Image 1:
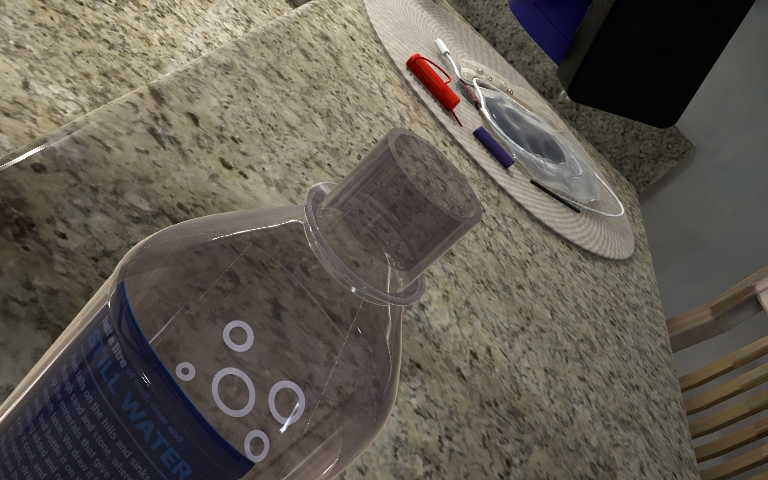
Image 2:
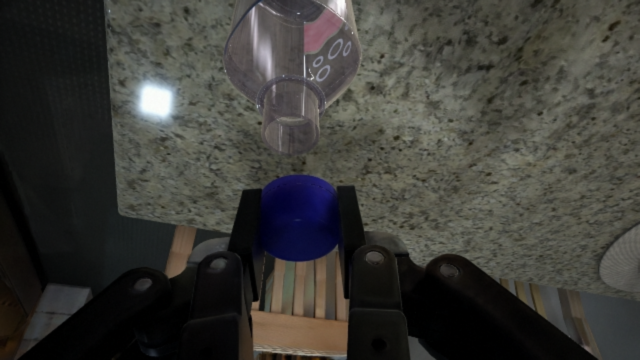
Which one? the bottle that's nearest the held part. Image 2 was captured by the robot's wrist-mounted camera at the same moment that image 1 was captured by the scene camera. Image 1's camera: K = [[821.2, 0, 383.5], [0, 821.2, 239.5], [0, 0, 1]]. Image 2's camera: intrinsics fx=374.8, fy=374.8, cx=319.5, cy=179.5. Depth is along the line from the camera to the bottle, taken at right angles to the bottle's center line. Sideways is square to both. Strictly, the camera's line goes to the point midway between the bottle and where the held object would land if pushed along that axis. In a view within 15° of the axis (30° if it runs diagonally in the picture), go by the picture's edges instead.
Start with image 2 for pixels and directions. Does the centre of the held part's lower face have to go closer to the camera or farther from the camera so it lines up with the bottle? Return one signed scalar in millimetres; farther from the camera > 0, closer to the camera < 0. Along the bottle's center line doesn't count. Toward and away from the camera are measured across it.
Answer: -3

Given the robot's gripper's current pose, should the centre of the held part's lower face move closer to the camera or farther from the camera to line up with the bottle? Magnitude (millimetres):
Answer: 3 mm closer

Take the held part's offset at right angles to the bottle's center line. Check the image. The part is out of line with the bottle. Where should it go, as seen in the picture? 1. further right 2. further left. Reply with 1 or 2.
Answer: 2

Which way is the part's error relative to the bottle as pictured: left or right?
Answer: Right

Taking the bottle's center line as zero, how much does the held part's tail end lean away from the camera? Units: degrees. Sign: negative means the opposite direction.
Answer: -1

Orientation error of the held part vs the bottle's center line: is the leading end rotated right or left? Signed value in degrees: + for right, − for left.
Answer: 0

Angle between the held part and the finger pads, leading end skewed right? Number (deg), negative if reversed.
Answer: 0

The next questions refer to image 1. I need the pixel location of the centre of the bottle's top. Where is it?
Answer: [436, 174]

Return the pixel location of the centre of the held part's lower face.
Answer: [565, 55]

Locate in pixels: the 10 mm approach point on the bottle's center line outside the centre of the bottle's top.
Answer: [471, 140]

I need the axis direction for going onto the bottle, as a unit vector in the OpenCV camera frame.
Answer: [-0.65, 0.63, 0.43]

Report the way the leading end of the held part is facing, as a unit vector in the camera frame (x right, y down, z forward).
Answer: [-0.64, 0.64, 0.43]

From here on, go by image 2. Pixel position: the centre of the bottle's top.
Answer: [290, 135]

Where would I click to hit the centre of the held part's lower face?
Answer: [299, 200]

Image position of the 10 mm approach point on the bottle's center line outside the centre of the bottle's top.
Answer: [290, 152]

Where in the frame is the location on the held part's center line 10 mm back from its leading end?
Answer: [299, 221]

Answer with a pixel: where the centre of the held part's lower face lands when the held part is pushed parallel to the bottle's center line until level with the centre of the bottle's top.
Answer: [299, 140]

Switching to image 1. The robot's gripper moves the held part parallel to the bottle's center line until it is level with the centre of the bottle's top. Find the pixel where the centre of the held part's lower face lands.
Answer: [444, 172]
